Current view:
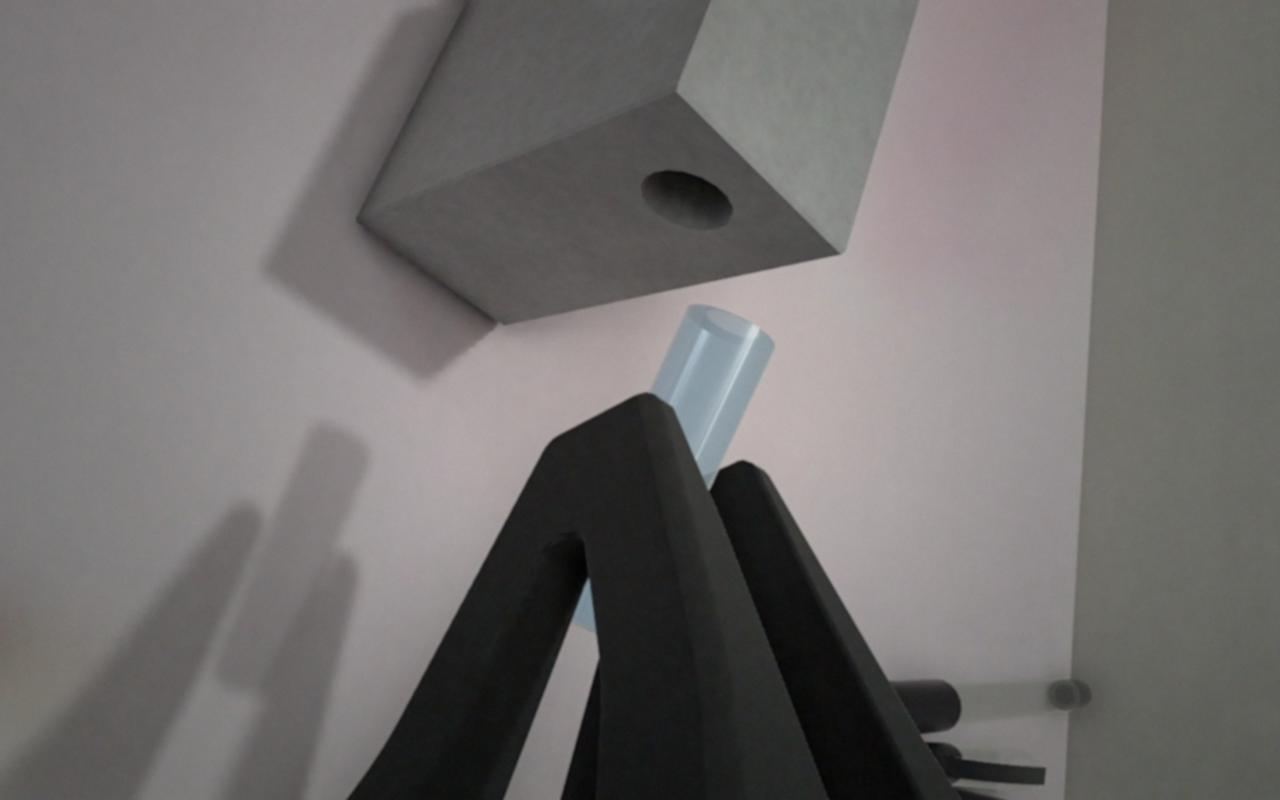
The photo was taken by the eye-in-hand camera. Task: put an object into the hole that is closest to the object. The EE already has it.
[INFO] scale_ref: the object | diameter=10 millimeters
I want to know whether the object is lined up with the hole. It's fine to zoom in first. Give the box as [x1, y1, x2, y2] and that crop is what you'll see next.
[590, 20, 1050, 480]
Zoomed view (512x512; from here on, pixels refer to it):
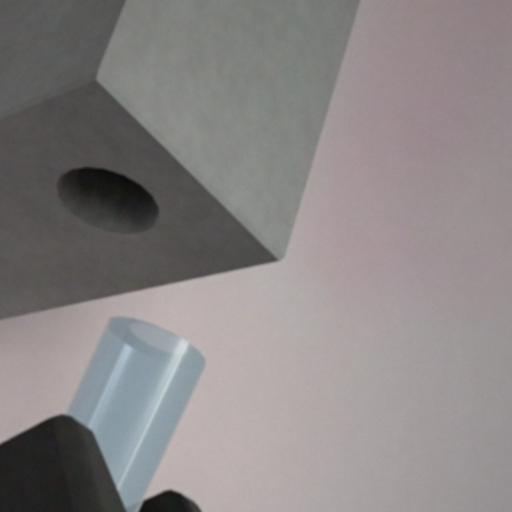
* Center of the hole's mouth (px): [107, 201]
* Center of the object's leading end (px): [158, 338]
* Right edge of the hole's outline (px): [158, 219]
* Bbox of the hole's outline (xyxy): [56, 167, 159, 233]
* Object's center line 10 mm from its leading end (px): [113, 434]
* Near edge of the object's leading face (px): [165, 323]
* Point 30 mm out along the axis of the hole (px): [7, 472]
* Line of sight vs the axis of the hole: 57 deg
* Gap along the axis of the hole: 13.6 mm
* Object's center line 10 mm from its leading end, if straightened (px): [126, 433]
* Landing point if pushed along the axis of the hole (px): [198, 218]
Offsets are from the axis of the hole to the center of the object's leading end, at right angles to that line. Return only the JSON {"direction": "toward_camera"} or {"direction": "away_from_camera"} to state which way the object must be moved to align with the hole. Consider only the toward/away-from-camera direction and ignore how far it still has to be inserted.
{"direction": "away_from_camera"}
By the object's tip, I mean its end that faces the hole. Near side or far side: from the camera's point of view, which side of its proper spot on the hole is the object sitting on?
Near side
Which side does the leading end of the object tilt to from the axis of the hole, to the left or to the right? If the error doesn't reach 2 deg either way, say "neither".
Right
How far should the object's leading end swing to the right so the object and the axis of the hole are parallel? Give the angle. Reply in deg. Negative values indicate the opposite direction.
-6
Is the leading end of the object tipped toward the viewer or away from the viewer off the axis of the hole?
Toward
